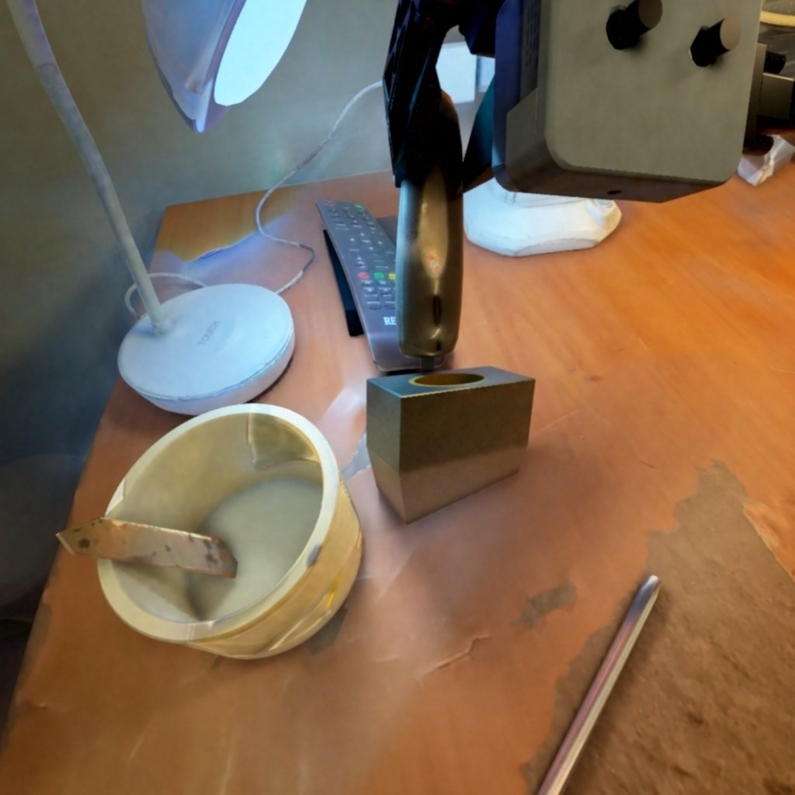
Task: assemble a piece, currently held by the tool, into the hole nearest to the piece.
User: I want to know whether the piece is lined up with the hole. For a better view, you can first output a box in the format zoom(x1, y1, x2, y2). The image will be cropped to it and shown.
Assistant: zoom(250, 10, 670, 430)
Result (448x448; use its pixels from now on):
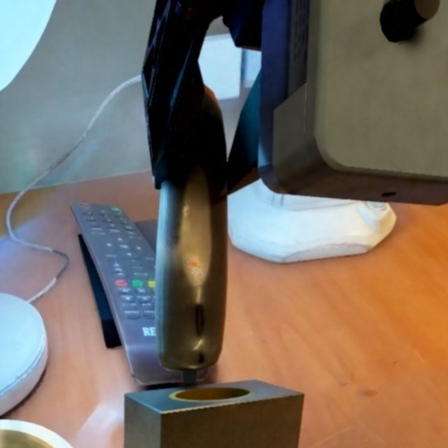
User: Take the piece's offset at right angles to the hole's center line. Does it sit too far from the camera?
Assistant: Yes.
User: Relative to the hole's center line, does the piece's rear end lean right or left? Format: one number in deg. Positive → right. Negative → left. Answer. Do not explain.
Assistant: -1
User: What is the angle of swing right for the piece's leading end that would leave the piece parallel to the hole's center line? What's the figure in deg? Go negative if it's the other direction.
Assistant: -1
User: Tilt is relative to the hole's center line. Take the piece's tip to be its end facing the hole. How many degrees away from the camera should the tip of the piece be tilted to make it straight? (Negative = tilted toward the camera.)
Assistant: -2°
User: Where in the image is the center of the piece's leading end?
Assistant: (189,381)
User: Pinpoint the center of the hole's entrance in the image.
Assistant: (213,393)
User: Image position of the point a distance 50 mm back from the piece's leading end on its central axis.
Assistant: (192,275)
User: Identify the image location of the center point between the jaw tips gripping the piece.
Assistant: (191,188)
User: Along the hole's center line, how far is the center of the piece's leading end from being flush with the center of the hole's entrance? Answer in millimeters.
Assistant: 2 mm
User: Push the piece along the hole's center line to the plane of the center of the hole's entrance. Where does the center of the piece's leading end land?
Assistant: (189,385)
